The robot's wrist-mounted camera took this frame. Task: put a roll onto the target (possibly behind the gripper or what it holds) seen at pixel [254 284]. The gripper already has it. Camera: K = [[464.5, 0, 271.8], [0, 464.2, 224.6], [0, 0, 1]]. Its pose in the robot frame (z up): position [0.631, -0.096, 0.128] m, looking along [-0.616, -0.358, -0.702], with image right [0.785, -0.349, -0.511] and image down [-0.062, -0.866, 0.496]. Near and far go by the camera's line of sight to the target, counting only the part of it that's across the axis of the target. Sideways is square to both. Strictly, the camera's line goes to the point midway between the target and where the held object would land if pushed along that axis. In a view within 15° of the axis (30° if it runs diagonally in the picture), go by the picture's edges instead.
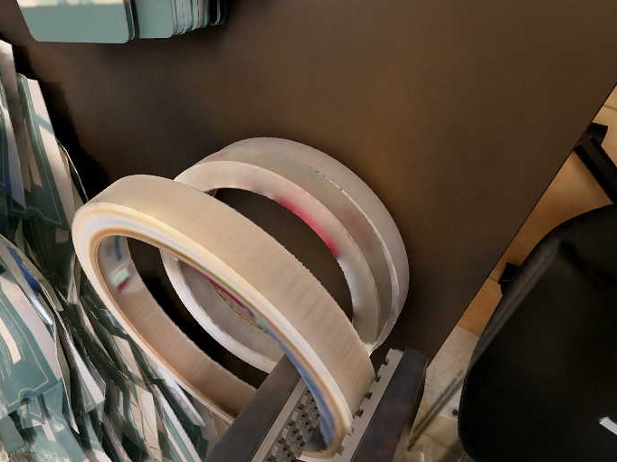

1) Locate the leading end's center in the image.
[226, 315]
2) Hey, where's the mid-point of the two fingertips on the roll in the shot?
[366, 363]
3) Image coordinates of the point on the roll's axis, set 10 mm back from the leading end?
[203, 342]
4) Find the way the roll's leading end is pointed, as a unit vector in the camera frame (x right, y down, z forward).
[0.56, -0.61, 0.55]
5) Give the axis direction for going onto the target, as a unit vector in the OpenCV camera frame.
[0.51, -0.50, 0.70]
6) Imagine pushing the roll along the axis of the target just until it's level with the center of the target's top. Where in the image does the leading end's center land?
[280, 255]
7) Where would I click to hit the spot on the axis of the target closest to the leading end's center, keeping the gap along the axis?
[201, 342]
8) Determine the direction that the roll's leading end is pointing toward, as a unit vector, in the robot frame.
[0.14, 0.14, -0.98]
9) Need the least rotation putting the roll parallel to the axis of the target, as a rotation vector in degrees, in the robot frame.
[-8, 8, 0]
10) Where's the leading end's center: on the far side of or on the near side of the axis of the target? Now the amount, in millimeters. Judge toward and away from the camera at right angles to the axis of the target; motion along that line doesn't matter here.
near side, 20.5 mm
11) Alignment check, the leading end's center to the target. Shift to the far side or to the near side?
far side
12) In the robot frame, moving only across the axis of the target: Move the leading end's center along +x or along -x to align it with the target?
-x
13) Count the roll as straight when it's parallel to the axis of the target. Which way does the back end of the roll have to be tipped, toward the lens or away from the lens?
Toward the lens
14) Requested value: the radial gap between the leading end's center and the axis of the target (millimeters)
20.5 mm
